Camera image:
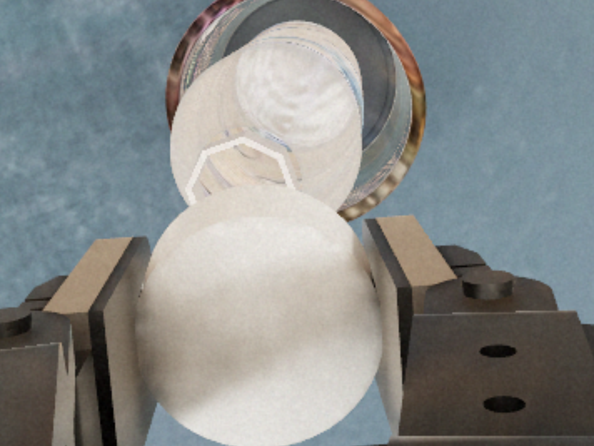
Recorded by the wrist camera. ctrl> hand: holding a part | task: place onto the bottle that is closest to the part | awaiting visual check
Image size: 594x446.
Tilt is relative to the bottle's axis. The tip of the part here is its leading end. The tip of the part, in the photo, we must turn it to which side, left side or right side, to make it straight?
right
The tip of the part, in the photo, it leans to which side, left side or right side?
left
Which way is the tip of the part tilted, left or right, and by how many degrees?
Left, 5 degrees
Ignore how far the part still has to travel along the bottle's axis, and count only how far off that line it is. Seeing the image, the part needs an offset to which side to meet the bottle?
The left
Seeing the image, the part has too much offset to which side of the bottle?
The right
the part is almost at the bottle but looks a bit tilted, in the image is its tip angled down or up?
its tip is angled up.
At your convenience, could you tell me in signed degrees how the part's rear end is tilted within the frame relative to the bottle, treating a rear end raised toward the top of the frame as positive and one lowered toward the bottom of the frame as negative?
-5°
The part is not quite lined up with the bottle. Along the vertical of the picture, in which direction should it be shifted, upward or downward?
Downward
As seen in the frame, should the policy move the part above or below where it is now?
Below
